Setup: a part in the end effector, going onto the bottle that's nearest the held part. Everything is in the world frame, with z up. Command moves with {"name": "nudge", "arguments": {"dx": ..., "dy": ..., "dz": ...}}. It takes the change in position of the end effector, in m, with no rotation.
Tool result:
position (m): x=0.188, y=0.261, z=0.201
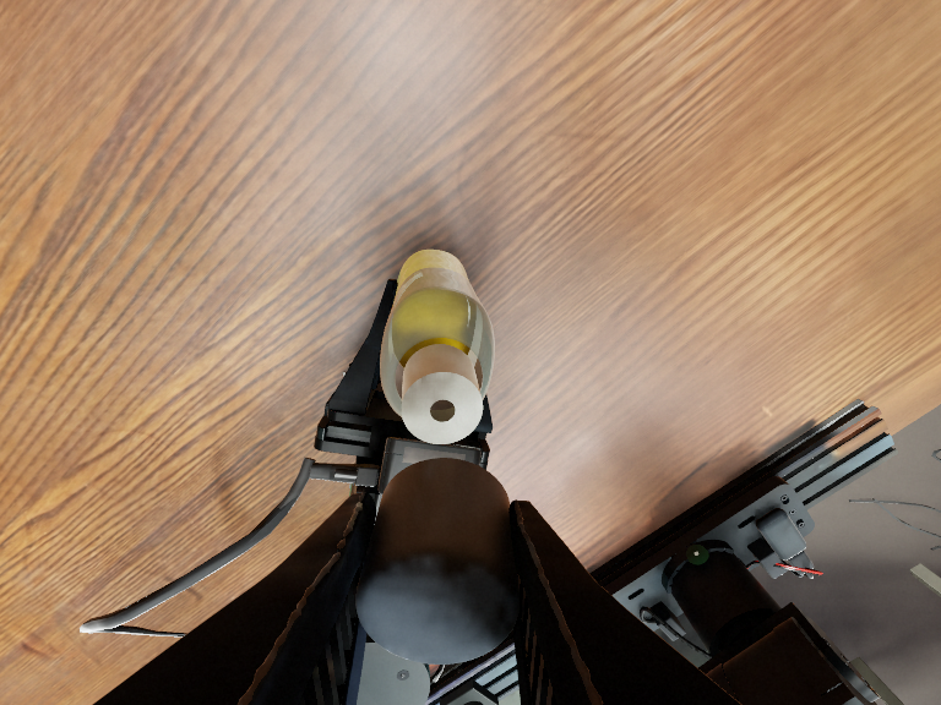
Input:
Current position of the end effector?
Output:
x=0.188, y=0.261, z=0.201
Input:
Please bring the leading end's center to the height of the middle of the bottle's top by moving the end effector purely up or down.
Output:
{"name": "nudge", "arguments": {"dx": 0.000, "dy": 0.000, "dz": -0.035}}
